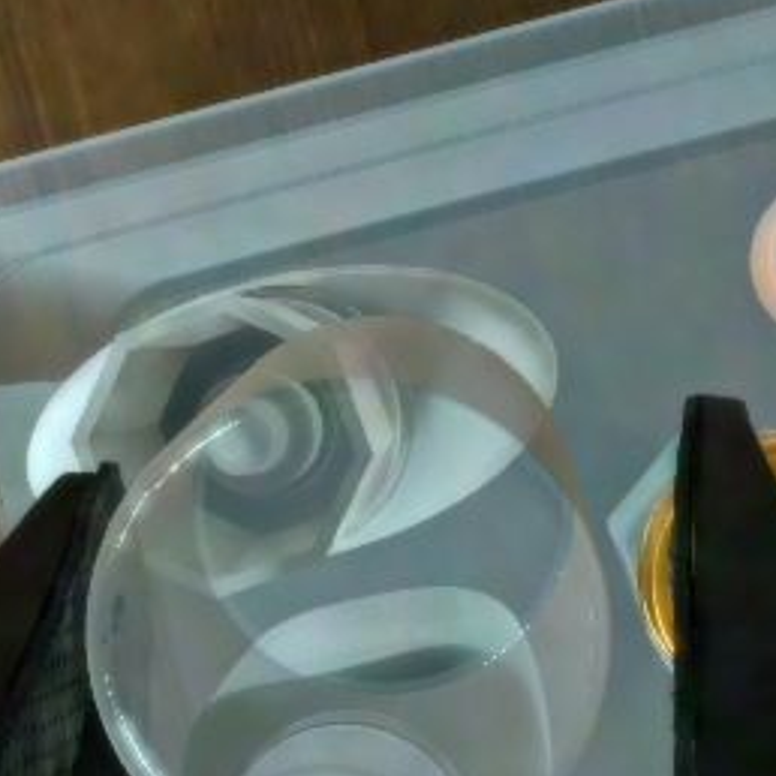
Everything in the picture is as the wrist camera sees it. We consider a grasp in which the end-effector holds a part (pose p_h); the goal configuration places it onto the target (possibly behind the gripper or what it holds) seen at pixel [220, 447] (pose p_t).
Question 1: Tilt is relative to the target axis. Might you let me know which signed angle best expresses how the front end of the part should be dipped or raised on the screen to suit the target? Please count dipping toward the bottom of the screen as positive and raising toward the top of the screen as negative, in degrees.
+4.0°
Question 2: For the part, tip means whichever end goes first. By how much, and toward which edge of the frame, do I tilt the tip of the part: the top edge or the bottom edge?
4.0° toward the bottom edge
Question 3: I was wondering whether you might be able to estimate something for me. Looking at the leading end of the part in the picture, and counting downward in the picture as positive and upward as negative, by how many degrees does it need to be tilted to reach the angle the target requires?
+4.0°
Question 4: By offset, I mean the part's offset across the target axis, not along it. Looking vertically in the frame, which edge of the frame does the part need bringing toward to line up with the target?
The top edge
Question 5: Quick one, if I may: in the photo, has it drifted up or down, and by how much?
Down, 4.6 mm
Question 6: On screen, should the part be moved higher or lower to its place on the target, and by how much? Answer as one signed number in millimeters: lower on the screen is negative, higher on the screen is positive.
+4.6 mm
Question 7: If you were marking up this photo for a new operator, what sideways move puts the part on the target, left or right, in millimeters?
Left, 14.1 mm
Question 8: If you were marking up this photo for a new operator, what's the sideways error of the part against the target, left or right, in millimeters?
Right, 14.1 mm
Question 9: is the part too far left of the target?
no
